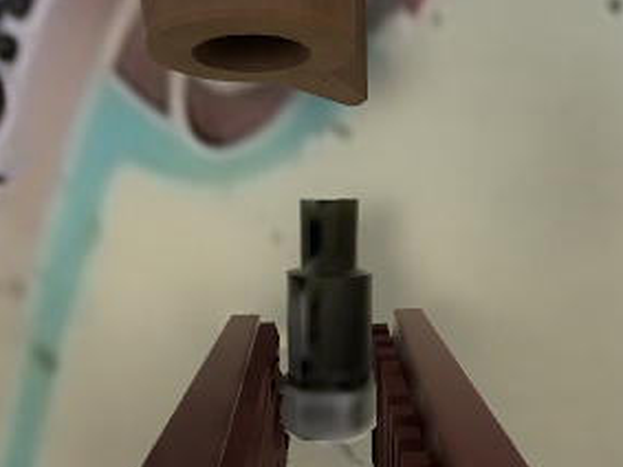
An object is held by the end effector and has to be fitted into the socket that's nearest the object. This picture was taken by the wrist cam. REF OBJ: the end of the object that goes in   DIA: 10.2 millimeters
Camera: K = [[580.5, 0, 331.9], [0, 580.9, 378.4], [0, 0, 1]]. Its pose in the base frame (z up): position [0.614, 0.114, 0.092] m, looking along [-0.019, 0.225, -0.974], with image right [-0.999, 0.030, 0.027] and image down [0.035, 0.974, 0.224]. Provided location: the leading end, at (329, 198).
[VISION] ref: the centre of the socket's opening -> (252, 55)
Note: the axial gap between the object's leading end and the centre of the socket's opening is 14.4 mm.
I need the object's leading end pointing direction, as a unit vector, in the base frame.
[-0.02, -0.99, 0.10]
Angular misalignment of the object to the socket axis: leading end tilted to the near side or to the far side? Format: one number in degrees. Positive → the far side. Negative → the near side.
-6
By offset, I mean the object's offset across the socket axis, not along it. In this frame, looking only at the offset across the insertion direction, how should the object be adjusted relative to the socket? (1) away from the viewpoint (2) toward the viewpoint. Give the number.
2
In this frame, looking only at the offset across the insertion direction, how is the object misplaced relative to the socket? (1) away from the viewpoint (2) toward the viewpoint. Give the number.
1
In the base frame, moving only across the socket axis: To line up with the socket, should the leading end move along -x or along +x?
+x
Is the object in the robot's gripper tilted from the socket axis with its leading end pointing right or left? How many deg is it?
right, 1°
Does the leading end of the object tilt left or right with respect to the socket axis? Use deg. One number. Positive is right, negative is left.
1
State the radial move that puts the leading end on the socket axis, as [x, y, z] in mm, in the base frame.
[7.7, 0.0, 1.6]
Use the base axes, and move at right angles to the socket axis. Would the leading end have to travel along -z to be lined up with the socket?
no
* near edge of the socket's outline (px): (247, 33)
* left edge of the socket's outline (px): (191, 56)
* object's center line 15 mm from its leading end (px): (329, 328)
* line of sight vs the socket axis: 74°
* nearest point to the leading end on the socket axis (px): (260, 199)
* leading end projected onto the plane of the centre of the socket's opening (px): (325, 58)
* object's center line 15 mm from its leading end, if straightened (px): (333, 330)
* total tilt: 6°
